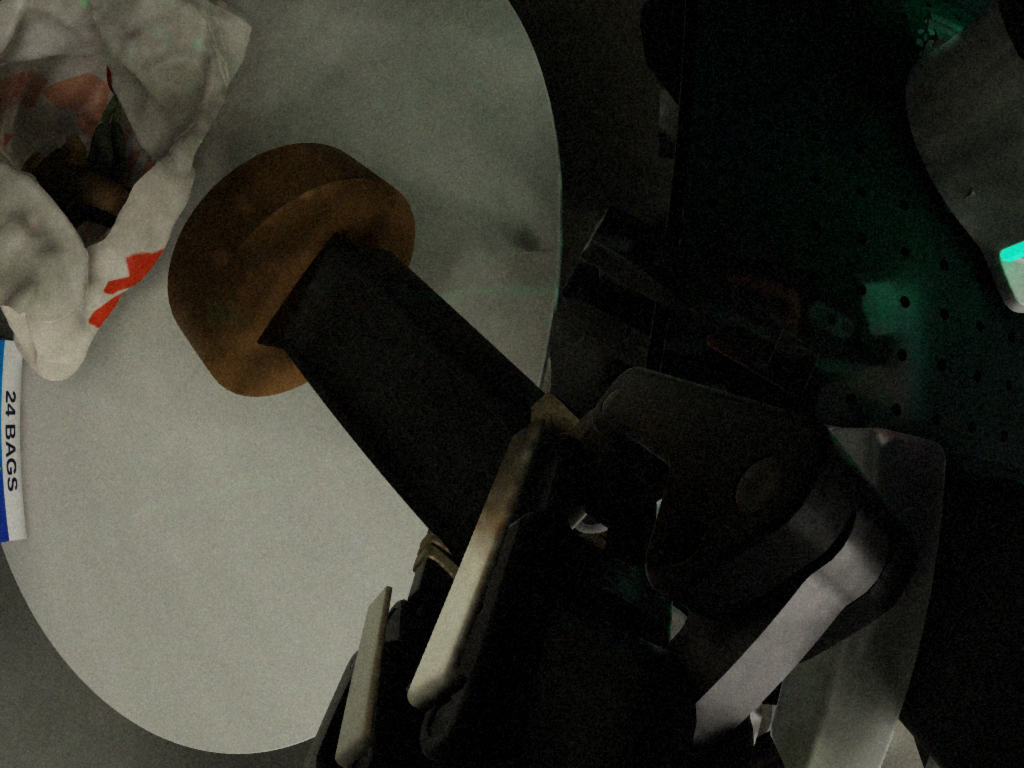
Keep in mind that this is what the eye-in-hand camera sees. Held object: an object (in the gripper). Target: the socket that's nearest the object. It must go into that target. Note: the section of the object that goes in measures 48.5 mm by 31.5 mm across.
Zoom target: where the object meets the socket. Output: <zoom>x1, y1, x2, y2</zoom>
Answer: <zoom>210, 170, 660, 620</zoom>
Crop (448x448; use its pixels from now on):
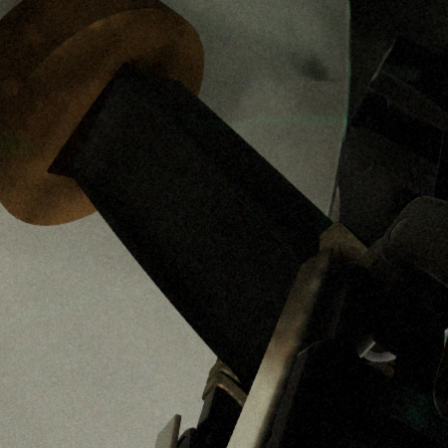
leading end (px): (120, 121)
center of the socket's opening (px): (108, 127)
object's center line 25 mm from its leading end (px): (154, 159)
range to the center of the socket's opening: 20.0 cm
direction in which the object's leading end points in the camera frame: [-0.69, -0.65, 0.31]
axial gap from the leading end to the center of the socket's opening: 2.1 mm
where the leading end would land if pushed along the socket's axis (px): (117, 118)
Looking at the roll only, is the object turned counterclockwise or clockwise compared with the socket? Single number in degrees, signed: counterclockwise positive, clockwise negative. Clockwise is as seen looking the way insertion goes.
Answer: 14.6
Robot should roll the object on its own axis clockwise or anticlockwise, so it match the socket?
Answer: clockwise
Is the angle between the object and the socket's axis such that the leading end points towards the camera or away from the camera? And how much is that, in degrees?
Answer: 5.5° away
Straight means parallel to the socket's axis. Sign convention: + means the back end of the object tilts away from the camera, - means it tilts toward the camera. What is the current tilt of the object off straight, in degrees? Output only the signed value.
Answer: -5.5
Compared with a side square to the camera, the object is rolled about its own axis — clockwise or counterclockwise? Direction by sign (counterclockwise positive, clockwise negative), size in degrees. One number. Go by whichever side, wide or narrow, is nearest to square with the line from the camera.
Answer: 29.2
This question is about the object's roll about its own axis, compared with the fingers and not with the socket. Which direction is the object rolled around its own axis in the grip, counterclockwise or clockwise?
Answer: counterclockwise
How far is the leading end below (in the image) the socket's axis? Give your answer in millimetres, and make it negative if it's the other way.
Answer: -4.8
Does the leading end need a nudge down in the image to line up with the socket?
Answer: yes
